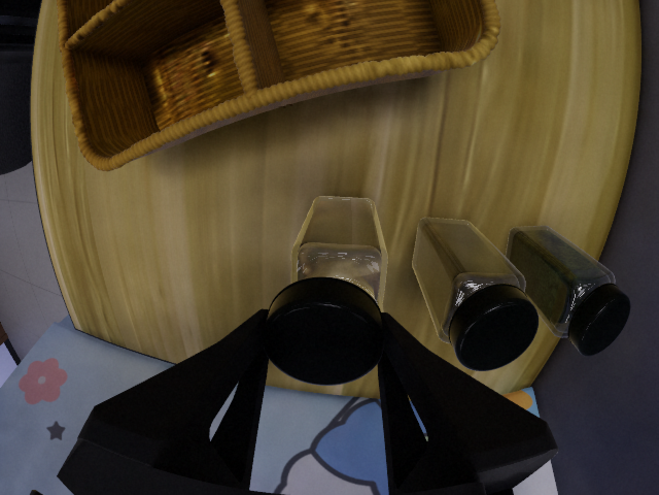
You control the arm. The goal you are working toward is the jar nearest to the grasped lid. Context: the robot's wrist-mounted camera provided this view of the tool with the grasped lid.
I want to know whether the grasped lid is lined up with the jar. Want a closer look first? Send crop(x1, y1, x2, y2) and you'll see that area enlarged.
crop(240, 180, 440, 380)
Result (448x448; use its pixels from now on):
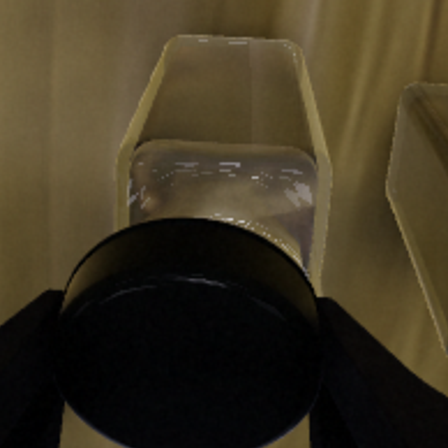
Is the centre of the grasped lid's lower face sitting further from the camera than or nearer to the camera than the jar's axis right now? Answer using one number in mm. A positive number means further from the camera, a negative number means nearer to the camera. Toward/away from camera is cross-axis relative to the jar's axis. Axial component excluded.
+1.0
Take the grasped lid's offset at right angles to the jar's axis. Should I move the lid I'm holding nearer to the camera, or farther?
I should move it nearer.
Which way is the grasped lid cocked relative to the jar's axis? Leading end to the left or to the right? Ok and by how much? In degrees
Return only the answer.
0°
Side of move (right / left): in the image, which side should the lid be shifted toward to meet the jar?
Right
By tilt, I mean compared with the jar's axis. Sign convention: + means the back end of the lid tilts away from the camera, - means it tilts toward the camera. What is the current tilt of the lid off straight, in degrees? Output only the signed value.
+2
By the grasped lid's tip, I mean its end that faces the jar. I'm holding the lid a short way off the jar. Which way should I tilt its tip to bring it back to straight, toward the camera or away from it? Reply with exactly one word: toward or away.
away
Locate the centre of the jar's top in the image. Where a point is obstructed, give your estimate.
[214, 307]
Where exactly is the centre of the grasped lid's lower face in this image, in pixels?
[190, 325]
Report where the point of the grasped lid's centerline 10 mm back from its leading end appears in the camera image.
[185, 367]
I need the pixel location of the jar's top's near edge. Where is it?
[224, 213]
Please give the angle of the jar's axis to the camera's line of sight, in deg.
38°
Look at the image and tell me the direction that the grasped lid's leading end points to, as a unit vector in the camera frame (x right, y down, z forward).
[0.06, -0.44, 0.90]
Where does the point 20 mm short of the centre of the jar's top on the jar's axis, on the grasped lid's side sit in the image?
[208, 388]
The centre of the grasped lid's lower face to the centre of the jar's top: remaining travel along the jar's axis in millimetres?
4.4 mm
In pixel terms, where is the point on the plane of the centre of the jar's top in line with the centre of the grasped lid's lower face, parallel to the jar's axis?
[192, 309]
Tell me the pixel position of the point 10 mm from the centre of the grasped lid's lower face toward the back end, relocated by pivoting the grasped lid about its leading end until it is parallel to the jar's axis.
[185, 365]
